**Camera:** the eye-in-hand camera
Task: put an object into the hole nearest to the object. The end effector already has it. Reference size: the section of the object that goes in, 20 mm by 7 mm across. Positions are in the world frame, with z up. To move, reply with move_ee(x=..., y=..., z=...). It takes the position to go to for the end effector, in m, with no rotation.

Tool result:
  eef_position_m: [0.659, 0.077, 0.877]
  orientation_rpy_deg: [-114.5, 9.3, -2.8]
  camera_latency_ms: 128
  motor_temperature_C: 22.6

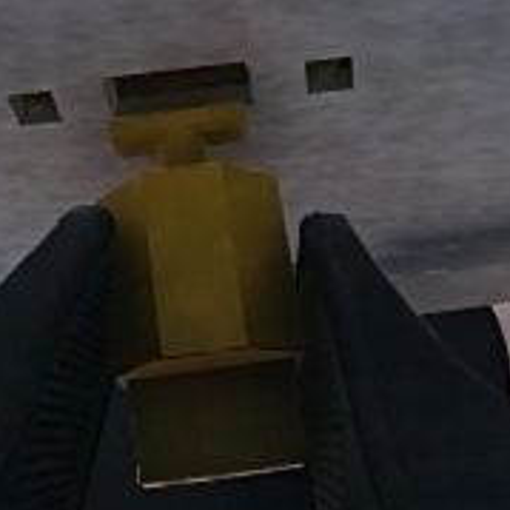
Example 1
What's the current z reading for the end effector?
0.877
